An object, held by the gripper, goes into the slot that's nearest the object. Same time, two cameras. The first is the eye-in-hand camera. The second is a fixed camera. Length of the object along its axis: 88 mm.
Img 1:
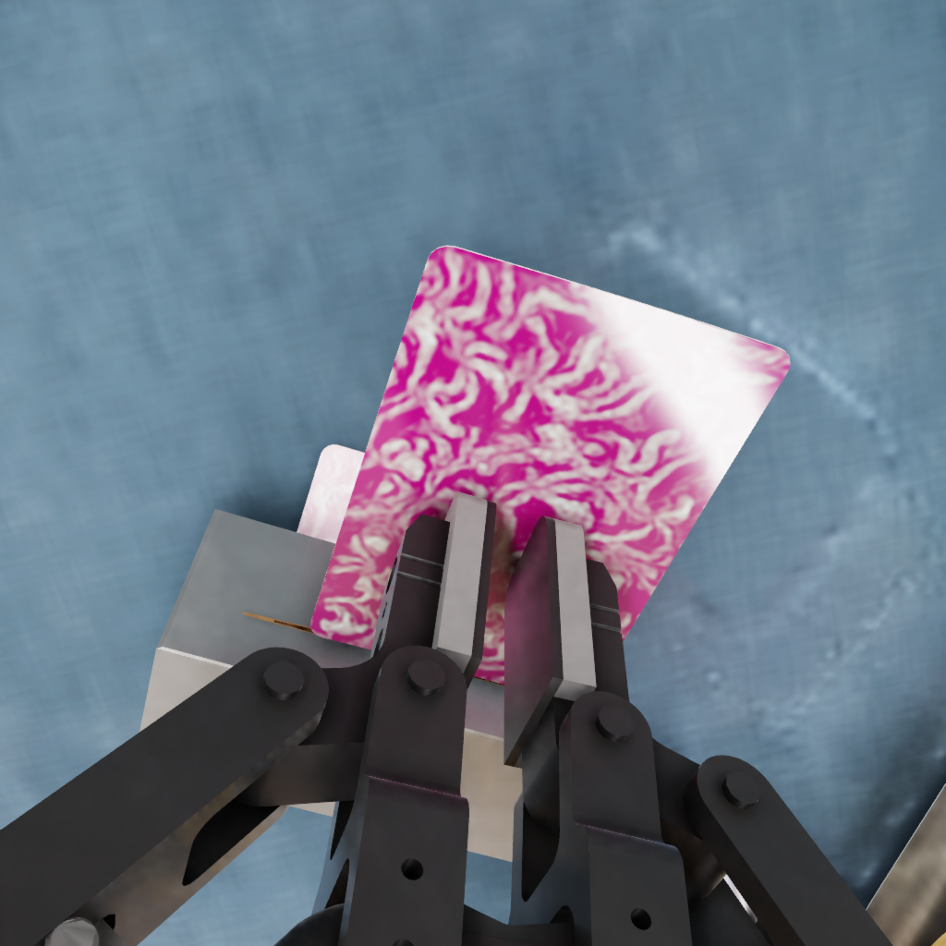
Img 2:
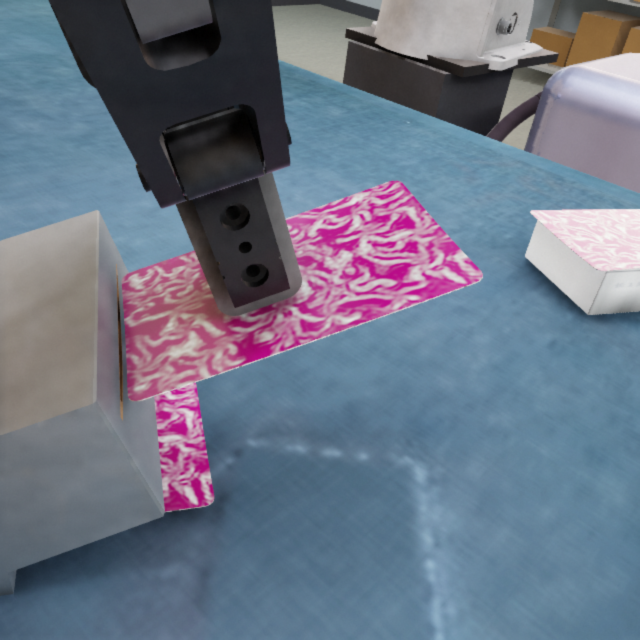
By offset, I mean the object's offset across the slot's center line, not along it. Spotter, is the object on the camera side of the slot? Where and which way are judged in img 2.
Yes
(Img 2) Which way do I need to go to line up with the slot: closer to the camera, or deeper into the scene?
Deeper into the scene.
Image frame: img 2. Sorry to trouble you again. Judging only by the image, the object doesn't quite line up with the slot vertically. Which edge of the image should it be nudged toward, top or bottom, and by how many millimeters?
Top, 0.8 mm
